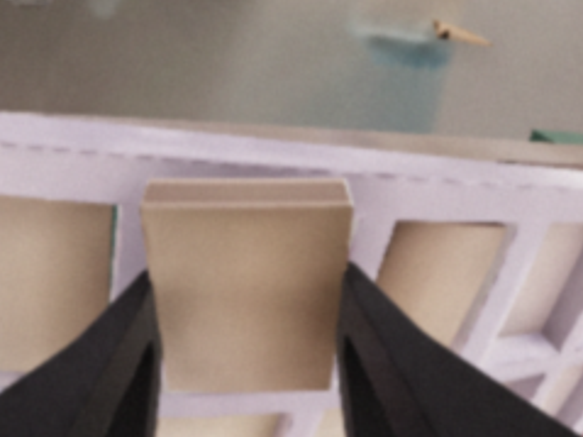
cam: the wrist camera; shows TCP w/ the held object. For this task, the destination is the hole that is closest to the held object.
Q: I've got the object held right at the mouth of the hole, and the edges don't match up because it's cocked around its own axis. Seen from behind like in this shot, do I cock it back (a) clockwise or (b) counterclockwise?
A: a
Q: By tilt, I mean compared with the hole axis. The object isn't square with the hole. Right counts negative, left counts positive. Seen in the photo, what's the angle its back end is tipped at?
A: 13°
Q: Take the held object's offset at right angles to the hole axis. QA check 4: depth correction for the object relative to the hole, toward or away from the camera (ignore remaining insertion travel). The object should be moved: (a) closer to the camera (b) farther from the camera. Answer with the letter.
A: b
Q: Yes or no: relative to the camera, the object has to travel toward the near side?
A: No
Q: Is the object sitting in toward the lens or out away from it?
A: in
